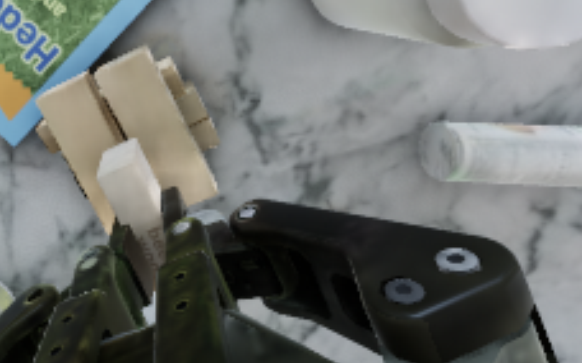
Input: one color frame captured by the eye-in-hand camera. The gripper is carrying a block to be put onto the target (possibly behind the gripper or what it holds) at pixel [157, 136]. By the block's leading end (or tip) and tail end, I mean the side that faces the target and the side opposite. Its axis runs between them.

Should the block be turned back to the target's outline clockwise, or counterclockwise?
counterclockwise

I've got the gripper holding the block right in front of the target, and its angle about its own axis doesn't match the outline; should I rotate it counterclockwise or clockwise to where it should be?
Rotate it 3° counterclockwise.

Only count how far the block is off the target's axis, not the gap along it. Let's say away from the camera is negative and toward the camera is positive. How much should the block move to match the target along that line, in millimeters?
+31.3 mm
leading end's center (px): (156, 219)
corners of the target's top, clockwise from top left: (91, 75), (144, 47), (220, 194), (169, 215)
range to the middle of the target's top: 17.2 cm
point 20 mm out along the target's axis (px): (157, 155)

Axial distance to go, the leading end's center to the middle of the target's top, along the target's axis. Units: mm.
Hard to tell at this size: probably 5 to 24 mm. A closer look would help.
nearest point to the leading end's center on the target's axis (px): (157, 151)
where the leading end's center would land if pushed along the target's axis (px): (156, 199)
